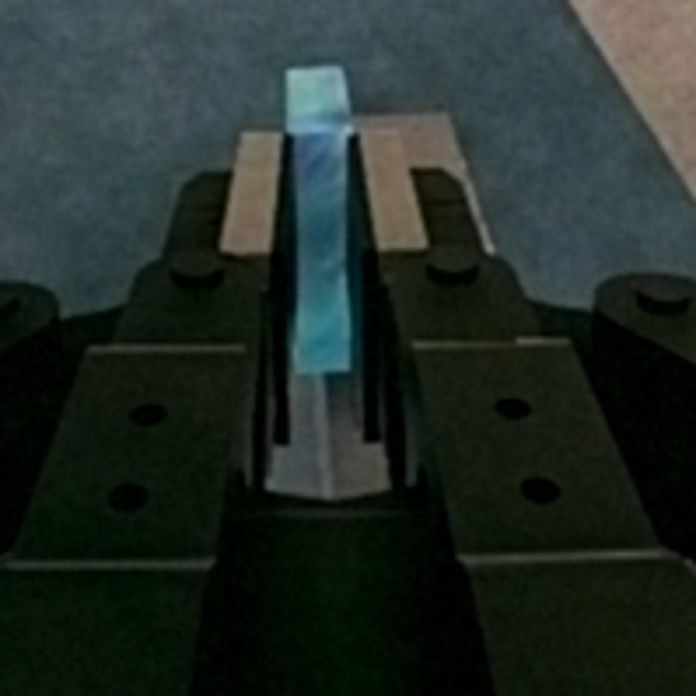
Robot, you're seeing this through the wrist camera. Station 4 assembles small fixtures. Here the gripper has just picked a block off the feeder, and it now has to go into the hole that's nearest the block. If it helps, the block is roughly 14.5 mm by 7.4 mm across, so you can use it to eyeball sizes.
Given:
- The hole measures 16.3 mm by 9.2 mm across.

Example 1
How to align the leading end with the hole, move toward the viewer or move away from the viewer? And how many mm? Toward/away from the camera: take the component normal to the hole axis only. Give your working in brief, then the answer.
Leading end at x=318, y=336, hole at x=380, y=388
Gap along the axis ≈ 4.2 mm
Pushed straight in, it lands at x=319, y=359
Its miss has a component of 28.6 px away from the viewer
Scale that way ≈ 4.52 px/mm
Offset = 28.6 / 4.52 = 6.3 mm
Final answer: toward, 6.3 mm
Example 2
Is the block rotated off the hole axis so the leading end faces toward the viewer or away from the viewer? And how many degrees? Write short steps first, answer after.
If it were straight, the block would be seen about 52° from end-on
It's seen about 45° from end-on
Its rear end leans 52 - 45 = 7° toward the viewer, so its leading end points away from the viewer
Final answer: away, 7°
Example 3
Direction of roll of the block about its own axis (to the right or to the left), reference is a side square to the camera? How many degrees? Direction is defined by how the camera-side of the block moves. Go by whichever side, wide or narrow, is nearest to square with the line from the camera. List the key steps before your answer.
Across its leading end, its midline runs from x=293, y=338 to x=344, y=335
Square to the camera, that would run from x=293, y=336 to x=344, y=336
So it's rolled about 5° to the right
Final answer: right, 5°
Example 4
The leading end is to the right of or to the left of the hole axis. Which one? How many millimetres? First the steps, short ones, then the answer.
Leading end at x=318, y=336, hole at x=380, y=388
Gap along the axis ≈ 4.2 mm
Pushed straight in, it lands at x=319, y=359
Its miss has a component of 61.6 px to the left
Scale that way ≈ 6.93 px/mm
Offset = 61.6 / 6.93 = 8.9 mm
Final answer: left, 8.9 mm
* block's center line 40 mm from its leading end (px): x=318, y=110
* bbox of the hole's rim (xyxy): [344, 351, 420, 430]
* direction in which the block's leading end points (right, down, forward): [0.00, 0.85, 0.53]
